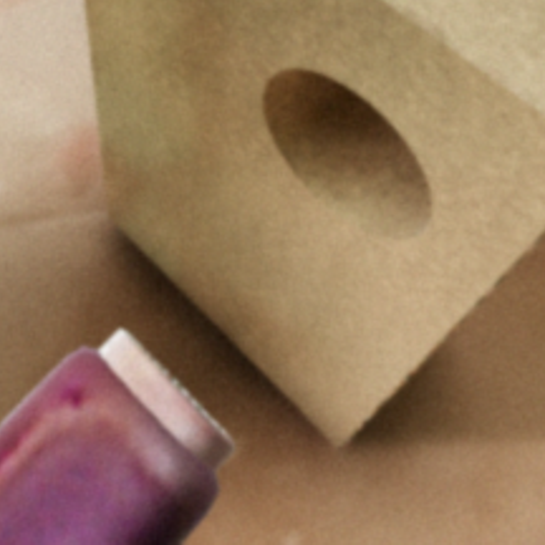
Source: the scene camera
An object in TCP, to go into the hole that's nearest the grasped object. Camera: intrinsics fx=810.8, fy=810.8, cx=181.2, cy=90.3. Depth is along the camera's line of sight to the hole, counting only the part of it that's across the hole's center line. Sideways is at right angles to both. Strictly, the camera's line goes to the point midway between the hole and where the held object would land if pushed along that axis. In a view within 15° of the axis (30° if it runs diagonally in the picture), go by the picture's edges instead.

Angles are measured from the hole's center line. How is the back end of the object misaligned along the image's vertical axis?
Tilted down
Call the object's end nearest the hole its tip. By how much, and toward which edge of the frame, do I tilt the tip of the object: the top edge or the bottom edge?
3° toward the bottom edge
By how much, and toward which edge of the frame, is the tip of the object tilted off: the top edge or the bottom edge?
3° toward the top edge
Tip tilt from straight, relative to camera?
12° toward the camera.
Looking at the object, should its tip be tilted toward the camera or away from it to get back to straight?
away
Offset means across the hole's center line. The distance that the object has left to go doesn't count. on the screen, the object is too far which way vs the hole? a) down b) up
a
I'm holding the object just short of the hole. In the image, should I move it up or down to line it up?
up
